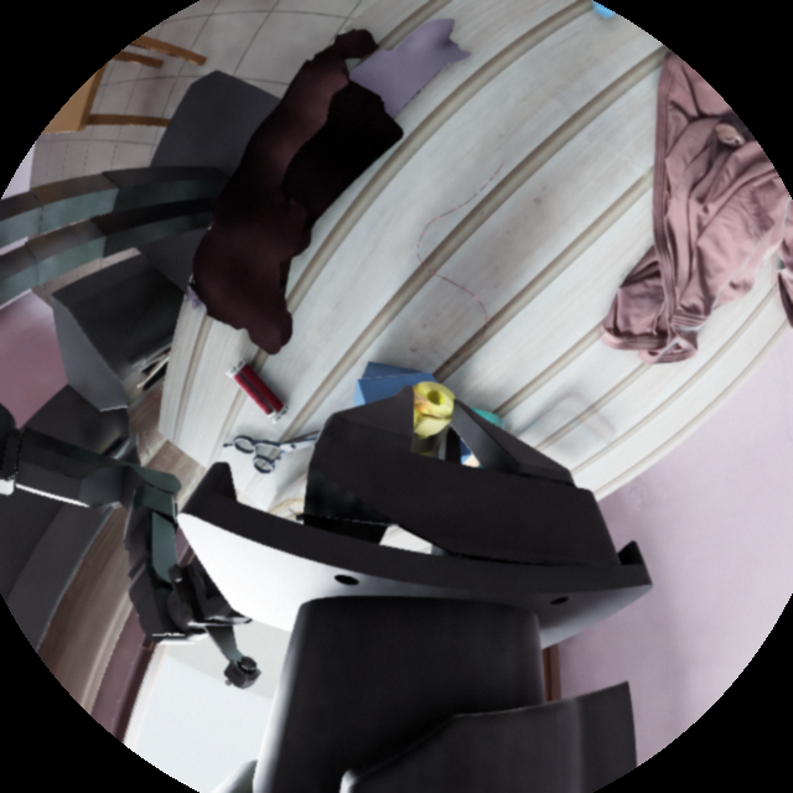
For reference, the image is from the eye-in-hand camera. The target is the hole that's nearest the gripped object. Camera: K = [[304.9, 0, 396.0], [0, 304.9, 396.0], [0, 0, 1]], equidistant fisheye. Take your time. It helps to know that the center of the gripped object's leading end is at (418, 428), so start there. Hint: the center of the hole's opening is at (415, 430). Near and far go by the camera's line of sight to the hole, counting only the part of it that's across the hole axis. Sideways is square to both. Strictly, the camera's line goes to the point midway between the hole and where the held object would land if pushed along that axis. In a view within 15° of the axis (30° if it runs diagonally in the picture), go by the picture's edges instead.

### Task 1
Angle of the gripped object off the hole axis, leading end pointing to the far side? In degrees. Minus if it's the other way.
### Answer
-5
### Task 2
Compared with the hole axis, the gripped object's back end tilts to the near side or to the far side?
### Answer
Far side
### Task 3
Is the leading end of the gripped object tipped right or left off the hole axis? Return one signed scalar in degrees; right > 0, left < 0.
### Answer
-1
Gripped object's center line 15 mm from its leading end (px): (429, 408)
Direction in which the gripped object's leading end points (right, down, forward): [-0.29, 0.66, 0.70]
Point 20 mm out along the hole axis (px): (428, 406)
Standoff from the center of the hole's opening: 2.7 mm
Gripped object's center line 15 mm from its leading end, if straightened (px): (428, 410)
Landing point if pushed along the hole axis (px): (416, 431)
